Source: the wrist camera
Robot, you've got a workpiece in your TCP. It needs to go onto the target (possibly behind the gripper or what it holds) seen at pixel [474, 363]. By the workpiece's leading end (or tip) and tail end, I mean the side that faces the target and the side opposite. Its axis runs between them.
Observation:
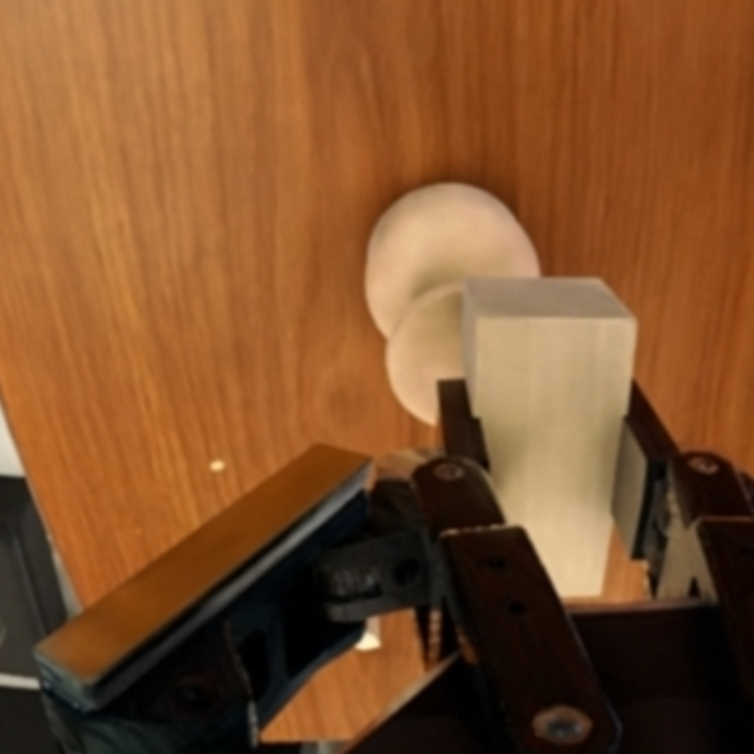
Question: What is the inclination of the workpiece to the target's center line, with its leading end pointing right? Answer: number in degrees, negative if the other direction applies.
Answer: 0
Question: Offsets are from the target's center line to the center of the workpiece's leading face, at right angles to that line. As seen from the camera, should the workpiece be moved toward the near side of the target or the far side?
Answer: near
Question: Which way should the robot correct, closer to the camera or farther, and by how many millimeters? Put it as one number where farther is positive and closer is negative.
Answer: -5 mm
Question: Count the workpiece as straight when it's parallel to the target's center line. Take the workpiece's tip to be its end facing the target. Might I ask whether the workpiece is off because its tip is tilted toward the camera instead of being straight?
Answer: No
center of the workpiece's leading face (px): (524, 409)
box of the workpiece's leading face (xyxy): [454, 275, 600, 525]
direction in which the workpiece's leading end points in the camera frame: [0.05, -0.32, 0.95]
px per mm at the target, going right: 4.3
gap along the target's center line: 16 mm
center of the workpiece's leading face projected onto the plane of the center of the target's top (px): (512, 369)
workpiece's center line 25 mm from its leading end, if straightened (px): (547, 484)
